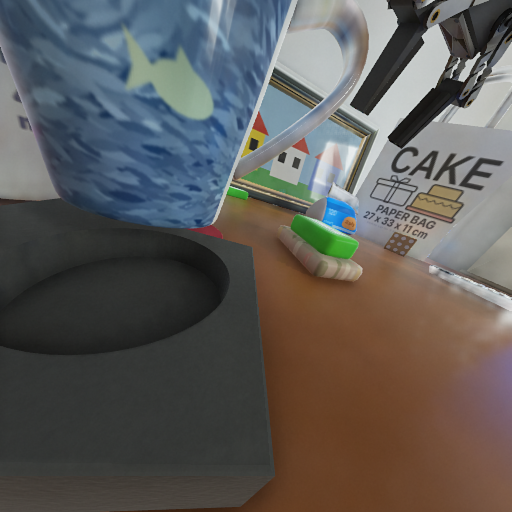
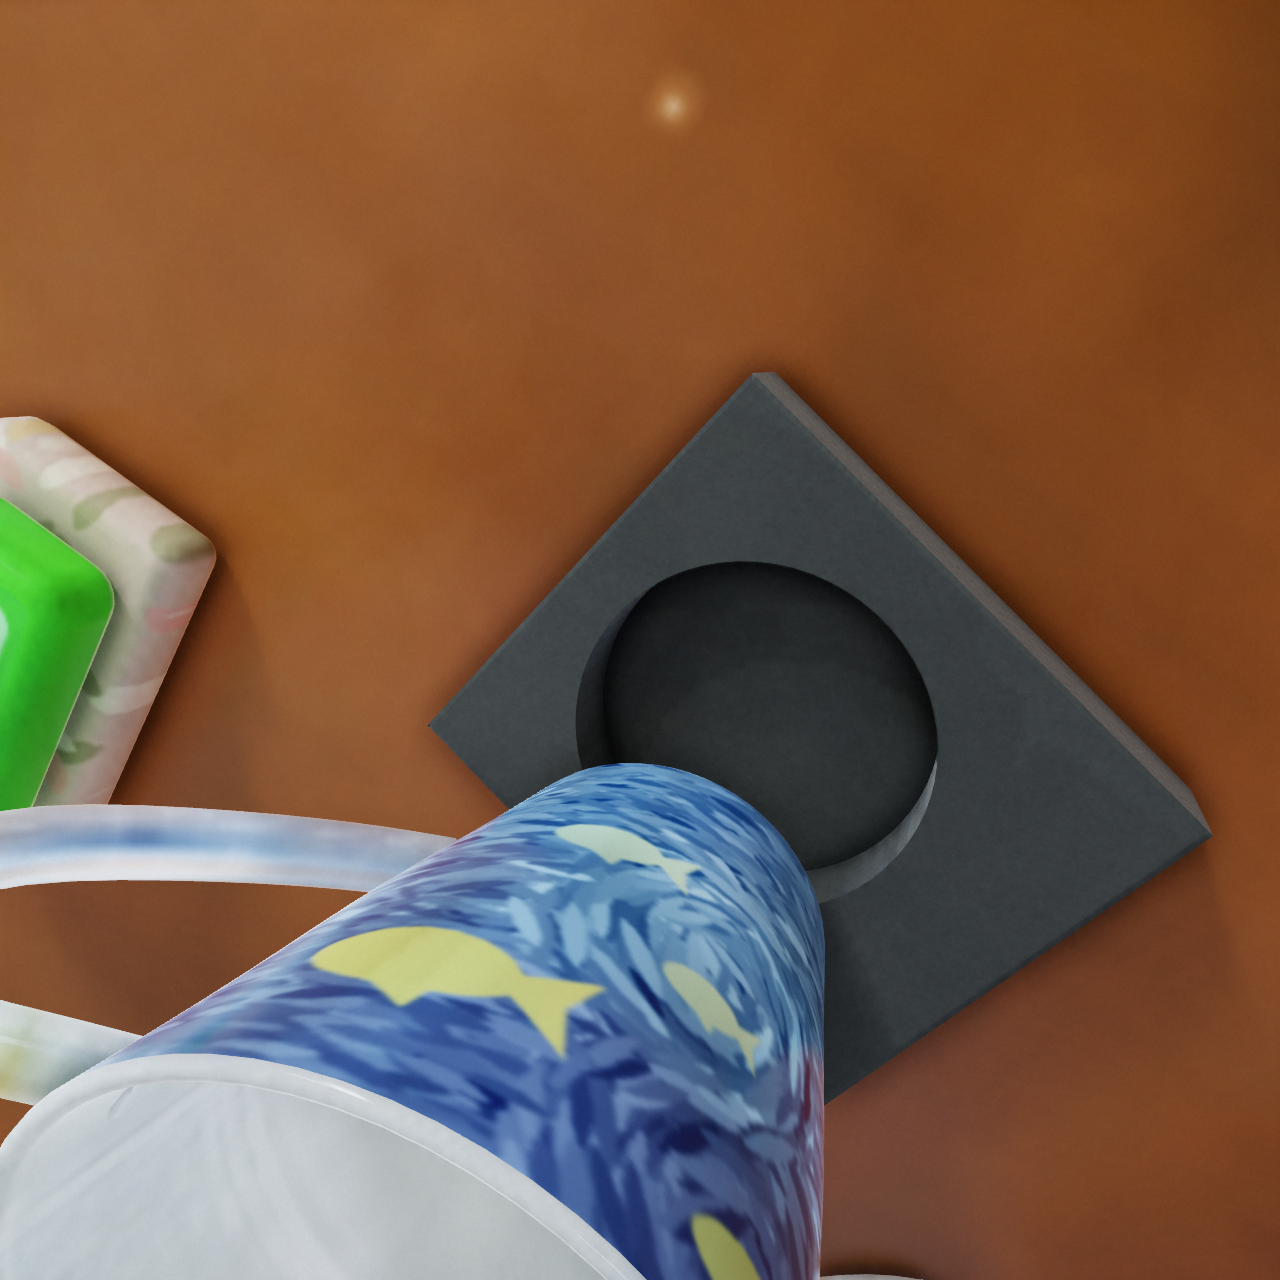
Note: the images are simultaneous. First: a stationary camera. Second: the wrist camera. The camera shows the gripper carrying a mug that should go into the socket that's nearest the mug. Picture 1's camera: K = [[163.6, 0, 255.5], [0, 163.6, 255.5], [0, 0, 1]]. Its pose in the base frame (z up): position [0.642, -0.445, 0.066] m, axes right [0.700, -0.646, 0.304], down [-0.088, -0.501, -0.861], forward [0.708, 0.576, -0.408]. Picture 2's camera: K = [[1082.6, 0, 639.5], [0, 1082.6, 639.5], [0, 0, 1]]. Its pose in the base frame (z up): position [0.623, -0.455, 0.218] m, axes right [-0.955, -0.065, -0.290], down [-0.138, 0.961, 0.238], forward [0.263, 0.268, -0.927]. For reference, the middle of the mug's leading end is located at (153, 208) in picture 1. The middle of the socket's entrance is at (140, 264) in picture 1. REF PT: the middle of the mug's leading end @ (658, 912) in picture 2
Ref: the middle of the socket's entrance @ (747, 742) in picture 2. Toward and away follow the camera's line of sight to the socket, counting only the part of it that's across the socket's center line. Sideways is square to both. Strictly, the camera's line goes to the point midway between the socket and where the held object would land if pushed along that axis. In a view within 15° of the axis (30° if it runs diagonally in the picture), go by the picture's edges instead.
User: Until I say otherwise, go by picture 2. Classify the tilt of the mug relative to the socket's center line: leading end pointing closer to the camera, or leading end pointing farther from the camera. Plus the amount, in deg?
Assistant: 4 degrees closer

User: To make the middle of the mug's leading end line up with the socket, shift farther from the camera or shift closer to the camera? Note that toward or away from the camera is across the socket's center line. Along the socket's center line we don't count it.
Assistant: closer

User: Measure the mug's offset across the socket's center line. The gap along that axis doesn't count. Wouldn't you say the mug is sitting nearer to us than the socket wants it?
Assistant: No
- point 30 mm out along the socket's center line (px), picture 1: (141, 184)
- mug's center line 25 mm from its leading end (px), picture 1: (156, 155)
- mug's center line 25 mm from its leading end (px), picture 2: (614, 988)
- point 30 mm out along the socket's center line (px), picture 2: (712, 800)
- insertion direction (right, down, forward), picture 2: [0.29, -0.24, 0.93]
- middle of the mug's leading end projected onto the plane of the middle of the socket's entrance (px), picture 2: (675, 883)
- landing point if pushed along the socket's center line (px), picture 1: (152, 230)
